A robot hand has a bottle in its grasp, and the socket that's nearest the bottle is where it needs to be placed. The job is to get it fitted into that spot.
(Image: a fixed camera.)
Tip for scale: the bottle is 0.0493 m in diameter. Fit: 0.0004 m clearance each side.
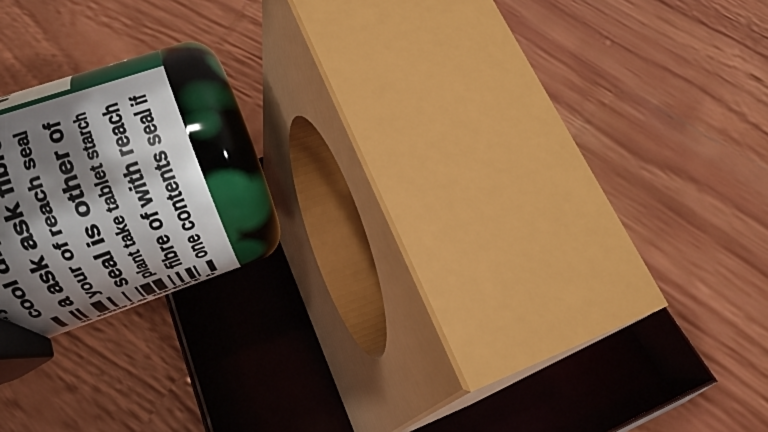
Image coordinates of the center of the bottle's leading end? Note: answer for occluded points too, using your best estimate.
(249,145)

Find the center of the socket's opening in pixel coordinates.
(333,238)

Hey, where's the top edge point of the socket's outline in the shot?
(294,117)

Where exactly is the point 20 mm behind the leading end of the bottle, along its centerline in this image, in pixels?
(160,174)

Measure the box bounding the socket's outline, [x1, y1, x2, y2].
[289, 116, 386, 358]

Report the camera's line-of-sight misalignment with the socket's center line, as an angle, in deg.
77.7

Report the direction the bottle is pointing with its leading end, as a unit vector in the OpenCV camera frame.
[0.92, -0.34, 0.20]

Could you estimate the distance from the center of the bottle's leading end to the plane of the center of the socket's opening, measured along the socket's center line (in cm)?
0.74

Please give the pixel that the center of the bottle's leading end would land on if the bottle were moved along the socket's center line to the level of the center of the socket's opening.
(280,136)

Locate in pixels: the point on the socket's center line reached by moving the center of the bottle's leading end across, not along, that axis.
(298,250)

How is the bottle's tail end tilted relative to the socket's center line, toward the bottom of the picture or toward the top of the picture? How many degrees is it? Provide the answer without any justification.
2.3° down

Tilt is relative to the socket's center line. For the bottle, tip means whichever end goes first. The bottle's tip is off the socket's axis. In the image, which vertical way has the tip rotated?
Up

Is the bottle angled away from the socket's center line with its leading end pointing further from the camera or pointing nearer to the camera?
Nearer

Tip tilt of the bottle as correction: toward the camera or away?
As correction, the tip should be tilted 5.6° away from the camera.

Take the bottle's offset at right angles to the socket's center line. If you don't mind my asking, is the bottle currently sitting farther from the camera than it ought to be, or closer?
farther

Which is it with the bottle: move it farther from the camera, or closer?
Move it closer to the camera, 20.0 mm.
